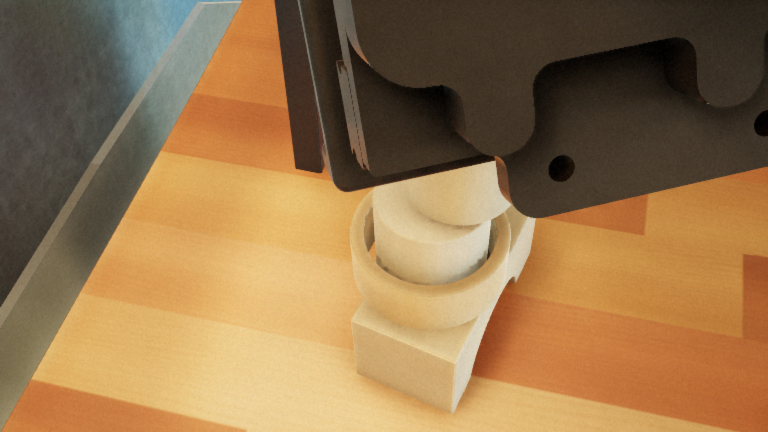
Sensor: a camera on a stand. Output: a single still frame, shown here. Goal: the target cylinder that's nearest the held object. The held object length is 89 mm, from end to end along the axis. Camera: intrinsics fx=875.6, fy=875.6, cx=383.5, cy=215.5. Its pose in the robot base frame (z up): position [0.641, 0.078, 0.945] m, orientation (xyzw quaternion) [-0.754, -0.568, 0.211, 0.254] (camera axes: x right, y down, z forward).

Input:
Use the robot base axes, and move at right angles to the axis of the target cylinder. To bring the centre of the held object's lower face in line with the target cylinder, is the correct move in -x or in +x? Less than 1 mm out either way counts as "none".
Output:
+x

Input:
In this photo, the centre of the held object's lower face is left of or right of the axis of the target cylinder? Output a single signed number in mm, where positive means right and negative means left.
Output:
+6.4

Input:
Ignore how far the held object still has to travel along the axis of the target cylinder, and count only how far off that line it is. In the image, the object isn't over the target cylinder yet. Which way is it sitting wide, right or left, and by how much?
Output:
Right, 6.4 mm

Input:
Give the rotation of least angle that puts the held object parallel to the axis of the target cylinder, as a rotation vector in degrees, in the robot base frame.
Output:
[0, -5, 0]

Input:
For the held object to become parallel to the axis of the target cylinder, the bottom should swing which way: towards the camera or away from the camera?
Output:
Towards

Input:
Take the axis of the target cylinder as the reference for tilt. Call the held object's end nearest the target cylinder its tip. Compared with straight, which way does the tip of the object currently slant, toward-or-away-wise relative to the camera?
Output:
Away from the camera

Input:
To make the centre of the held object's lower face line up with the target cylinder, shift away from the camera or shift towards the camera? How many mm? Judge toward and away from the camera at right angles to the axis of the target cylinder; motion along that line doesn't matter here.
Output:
4.0 mm towards

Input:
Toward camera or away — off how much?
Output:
4.0 mm away from the camera.

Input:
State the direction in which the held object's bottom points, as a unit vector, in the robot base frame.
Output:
[-0.08, 0.01, -1.00]

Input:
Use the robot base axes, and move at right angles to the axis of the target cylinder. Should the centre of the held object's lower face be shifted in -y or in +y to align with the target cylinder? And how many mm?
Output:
7.3 mm -y

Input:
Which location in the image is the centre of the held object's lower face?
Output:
[460, 175]

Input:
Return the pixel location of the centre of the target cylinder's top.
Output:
[432, 194]

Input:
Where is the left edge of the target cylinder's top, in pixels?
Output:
[372, 192]

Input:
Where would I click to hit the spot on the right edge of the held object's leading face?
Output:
[520, 178]

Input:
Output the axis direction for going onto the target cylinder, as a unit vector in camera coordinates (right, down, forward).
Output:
[0.03, 0.62, 0.78]

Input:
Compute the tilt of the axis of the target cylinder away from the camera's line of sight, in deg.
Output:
40

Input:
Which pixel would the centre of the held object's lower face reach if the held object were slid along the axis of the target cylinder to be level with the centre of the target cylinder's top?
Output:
[459, 182]
